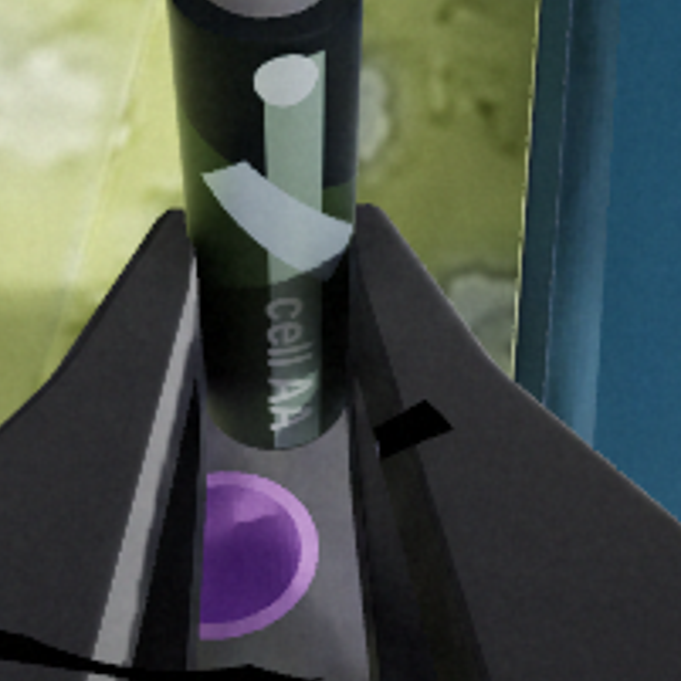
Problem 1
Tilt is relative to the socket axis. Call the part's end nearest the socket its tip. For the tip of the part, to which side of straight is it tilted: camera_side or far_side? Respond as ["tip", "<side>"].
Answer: ["tip", "far_side"]
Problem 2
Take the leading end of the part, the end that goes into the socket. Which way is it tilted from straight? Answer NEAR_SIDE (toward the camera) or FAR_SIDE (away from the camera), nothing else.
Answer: FAR_SIDE
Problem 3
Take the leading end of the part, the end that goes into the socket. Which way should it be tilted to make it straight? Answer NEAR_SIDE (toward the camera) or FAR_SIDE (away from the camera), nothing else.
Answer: NEAR_SIDE
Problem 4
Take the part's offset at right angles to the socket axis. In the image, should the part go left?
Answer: Yes
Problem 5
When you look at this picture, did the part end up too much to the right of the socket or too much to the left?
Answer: right
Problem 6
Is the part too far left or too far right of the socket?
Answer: right
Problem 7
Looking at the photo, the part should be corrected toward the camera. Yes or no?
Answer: Yes
